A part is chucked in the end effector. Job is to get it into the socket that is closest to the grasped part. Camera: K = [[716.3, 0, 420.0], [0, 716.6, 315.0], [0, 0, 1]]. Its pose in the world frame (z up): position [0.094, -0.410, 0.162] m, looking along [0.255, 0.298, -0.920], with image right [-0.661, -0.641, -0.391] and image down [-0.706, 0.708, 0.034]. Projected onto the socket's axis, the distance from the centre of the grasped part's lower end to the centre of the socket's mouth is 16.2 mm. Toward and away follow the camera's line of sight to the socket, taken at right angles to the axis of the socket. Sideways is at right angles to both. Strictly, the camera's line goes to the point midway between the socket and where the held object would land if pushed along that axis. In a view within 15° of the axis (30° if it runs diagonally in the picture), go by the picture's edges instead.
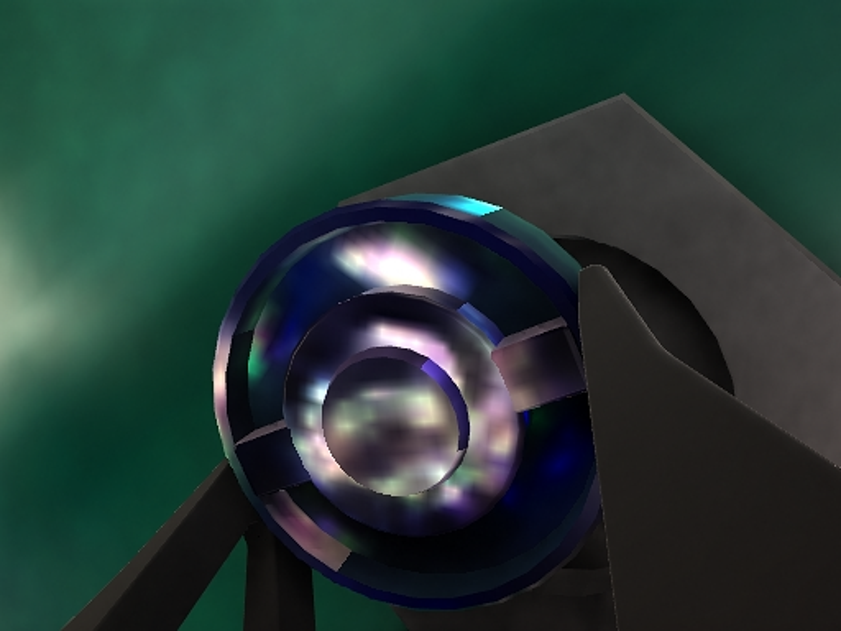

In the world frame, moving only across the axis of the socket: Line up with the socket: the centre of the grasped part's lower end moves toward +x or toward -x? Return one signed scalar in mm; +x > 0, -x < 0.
-15.9
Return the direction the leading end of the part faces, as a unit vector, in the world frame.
[0.18, -0.07, -0.98]
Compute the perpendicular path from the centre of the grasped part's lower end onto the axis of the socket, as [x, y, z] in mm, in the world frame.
[-15.9, -4.9, 0.0]
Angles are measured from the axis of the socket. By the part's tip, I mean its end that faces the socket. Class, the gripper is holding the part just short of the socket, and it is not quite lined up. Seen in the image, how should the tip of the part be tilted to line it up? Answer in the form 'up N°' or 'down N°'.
down 11.3°
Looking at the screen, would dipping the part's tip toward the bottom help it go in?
Yes
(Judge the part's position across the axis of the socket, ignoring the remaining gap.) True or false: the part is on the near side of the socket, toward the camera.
False
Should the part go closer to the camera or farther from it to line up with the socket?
Closer
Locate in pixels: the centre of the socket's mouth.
(539, 415)
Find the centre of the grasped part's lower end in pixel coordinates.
(434, 381)
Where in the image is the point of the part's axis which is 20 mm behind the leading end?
(395, 421)
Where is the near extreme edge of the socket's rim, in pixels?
(716, 337)
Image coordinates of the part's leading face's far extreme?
(294, 450)
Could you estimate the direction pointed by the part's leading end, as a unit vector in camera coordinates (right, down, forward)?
[0.31, -0.21, 0.93]
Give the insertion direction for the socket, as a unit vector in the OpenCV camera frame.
[0.39, -0.03, 0.92]
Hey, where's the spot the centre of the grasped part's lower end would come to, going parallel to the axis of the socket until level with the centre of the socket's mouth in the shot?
(465, 371)
